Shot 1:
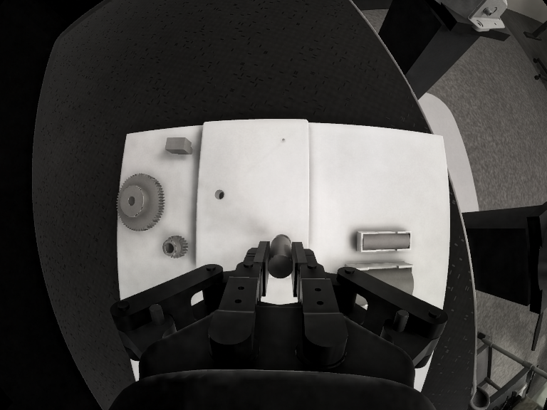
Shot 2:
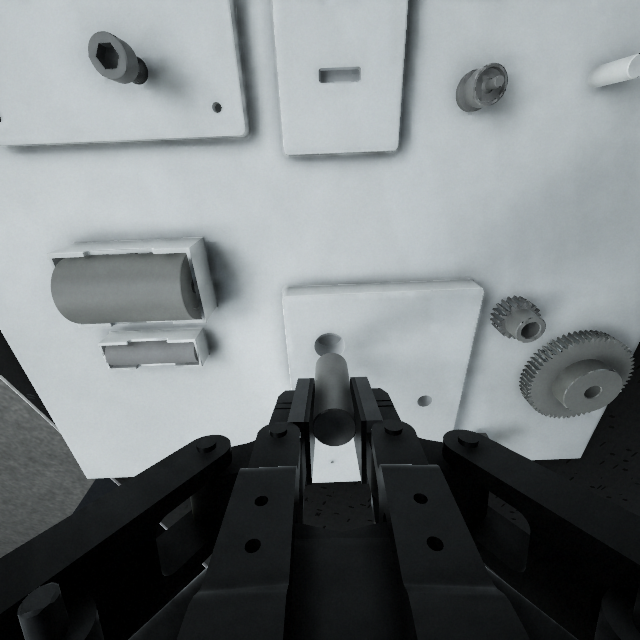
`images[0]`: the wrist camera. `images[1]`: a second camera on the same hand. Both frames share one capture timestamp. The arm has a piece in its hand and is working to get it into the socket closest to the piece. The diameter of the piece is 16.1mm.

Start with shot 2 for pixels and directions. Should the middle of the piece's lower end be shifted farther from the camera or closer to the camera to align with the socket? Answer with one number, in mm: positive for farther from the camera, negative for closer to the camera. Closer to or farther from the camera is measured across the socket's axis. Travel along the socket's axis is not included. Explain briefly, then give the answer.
Leading end at [331, 366], socket at [329, 346]
Gap along the axis ≈ 19.3 mm
Pushed straight in, it lands at [329, 346]
Its miss has a component of 0.2 px farther from the camera
Scale that way ≈ 1.51 px/mm
Offset = 0.2 / 1.51 = 0.1 mm
Answer: -0.1
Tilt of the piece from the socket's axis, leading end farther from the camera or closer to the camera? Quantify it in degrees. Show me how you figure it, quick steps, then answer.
If it were straight, the piece would be seen about 36° from end-on
It's seen about 26° from end-on
Its tail end leans 36 - 26 = 10° closer to the camera, so its leading end points farther from the camera
Answer: 10° farther
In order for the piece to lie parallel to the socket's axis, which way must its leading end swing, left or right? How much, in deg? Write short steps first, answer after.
Leading end at [331, 366]
30 mm back along its center line: [333, 399]
If it were straight, that would be at [335, 409]
The difference has a component of 1.2 px left
At about 2.39 px/mm, that's 1.2 / 2.39 = 0.5 mm
Its tail end leans asin(0.5 / 30) = 1° that way, so its leading end points right
Answer: 1° left
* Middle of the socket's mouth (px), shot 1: [281, 243]
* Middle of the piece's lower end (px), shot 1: [280, 245]
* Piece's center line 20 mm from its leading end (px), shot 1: [280, 252]
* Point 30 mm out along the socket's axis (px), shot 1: [280, 247]
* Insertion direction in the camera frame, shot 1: [0.06, 0.08, 1.00]
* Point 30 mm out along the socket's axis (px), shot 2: [332, 380]
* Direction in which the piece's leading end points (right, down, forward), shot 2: [0.01, -0.31, 0.95]
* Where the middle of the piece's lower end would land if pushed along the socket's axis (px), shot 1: [281, 243]
